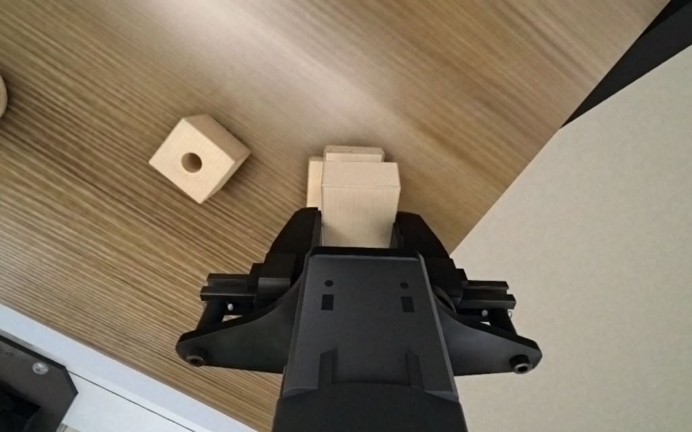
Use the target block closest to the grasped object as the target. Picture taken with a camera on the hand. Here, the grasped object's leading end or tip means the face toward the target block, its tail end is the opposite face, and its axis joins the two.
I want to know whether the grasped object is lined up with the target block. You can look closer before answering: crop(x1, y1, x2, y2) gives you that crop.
crop(230, 70, 510, 350)
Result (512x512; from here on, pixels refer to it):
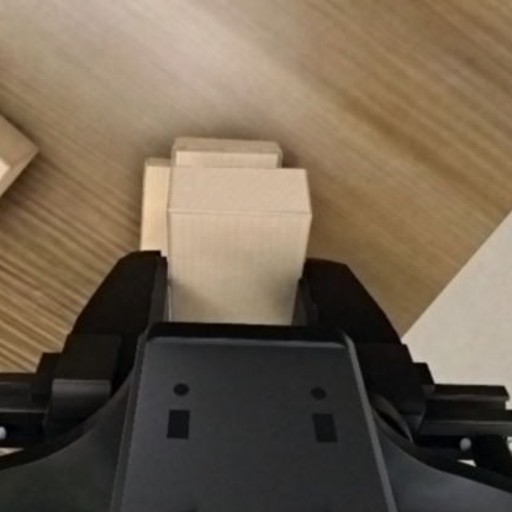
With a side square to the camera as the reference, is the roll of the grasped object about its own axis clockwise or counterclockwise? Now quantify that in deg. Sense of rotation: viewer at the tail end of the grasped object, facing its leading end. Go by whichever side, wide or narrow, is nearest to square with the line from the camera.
Clockwise, 3.1°
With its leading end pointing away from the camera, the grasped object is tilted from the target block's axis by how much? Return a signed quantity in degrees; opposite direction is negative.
-27.7
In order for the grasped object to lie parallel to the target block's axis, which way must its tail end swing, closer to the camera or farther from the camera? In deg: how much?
Closer, 27.7°
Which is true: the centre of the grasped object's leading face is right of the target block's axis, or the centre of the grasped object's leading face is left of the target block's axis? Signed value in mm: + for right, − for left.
3
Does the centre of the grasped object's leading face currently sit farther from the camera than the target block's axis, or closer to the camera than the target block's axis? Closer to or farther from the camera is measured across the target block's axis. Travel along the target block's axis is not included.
Closer
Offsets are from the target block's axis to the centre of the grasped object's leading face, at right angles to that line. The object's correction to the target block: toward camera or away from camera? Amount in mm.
Away from camera, 5 mm.
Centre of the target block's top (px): (222, 257)
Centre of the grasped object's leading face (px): (232, 262)
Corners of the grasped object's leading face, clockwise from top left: (170, 163), (306, 166), (279, 337), (176, 335)
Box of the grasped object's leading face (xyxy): [170, 163, 306, 337]
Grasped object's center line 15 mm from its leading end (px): (233, 309)
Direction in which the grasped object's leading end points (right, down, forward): [0.01, -0.73, 0.68]
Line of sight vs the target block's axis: 18.6°
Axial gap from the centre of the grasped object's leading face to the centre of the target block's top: 20 mm
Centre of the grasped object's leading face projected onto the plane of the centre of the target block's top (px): (231, 238)
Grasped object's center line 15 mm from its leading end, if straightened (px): (234, 284)
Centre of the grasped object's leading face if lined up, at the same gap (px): (222, 282)
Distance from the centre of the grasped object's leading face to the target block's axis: 6 mm
